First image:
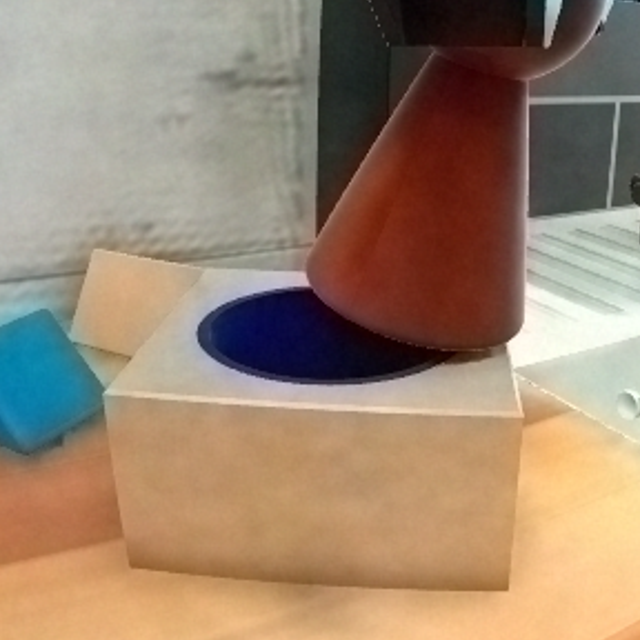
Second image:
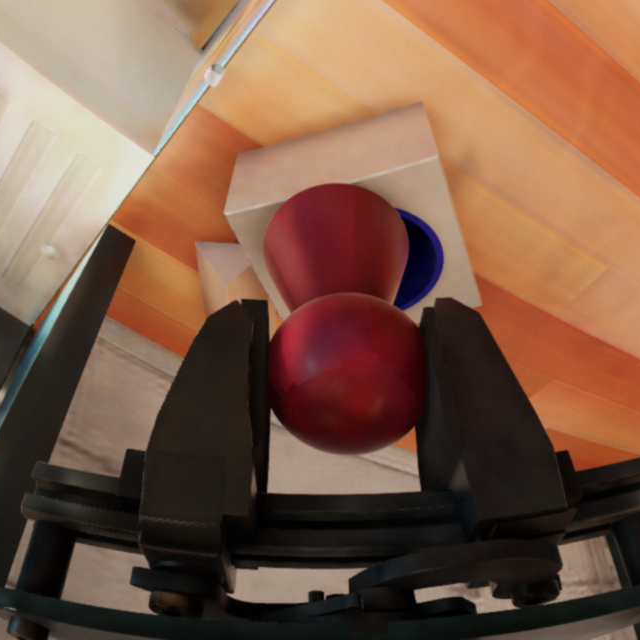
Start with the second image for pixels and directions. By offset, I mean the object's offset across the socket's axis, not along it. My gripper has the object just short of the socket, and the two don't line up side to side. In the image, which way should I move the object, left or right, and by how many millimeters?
Right, 7.6 mm
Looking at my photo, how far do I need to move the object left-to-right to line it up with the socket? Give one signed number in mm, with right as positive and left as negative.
+7.6 mm
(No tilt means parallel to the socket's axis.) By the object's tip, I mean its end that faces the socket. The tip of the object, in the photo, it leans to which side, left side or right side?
left
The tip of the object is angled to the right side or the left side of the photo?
It is angled to the left side.
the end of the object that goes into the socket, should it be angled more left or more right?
right
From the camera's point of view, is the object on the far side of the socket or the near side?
The near side
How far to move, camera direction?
12.4 mm away from the camera.
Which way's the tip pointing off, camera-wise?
Away from the camera.
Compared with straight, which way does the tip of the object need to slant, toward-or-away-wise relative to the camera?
Toward the camera
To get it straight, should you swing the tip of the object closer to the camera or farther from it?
closer
